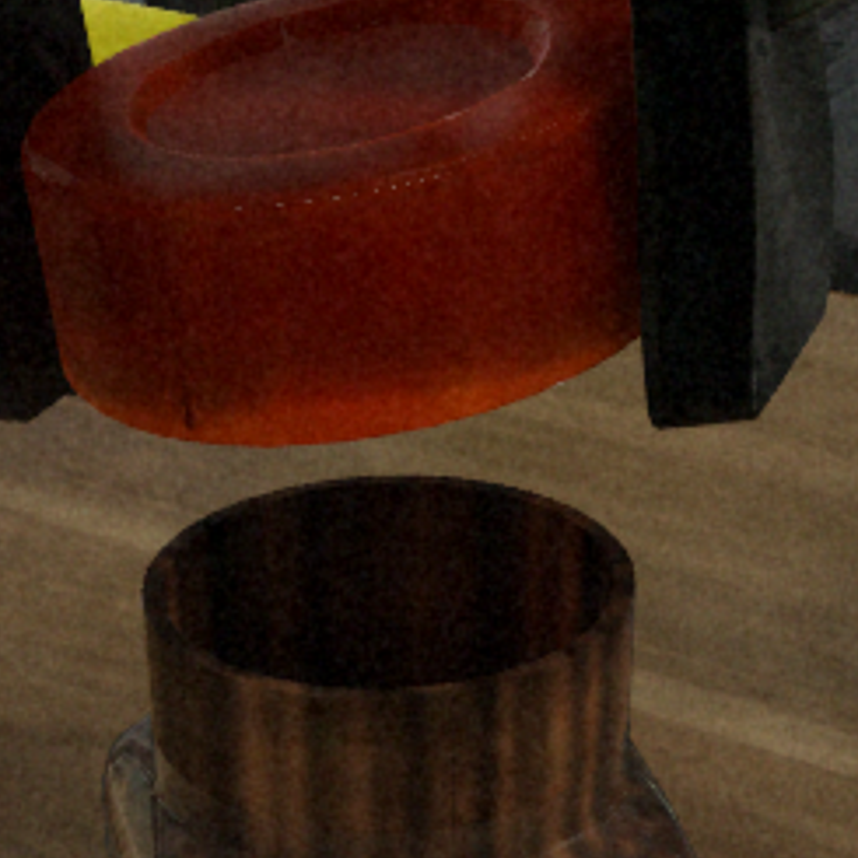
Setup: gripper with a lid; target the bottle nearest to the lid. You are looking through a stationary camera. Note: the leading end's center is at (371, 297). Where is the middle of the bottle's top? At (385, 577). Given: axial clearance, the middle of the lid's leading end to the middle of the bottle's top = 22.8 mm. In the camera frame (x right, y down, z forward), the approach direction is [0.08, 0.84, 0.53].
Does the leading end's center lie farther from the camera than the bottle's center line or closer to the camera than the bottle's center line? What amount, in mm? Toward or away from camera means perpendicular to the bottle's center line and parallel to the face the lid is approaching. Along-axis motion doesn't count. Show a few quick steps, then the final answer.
Leading end at (371, 297), bottle at (385, 577)
Gap along the axis ≈ 22.8 mm
Pushed straight on, it lands at (377, 587)
Its miss has a component of 10.0 px closer to the camera
Scale that way ≈ 6.08 px/mm
Offset = 10.0 / 6.08 = 1.6 mm
Answer: Closer, 1.6 mm

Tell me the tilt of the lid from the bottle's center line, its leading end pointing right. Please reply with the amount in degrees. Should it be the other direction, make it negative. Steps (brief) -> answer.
Leading end at (371, 297)
10 mm back along its center line: (349, 161)
If it were straight, that would be at (368, 157)
The difference has a component of 18.8 px left
At about 14.81 px/mm, that's 18.8 / 14.81 = 1.3 mm
Its top leans asin(1.3 / 10) = 7° that way, so its leading end points right
Answer: 7
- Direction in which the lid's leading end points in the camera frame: [0.21, 0.81, 0.55]
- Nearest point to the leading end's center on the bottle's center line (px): (380, 289)
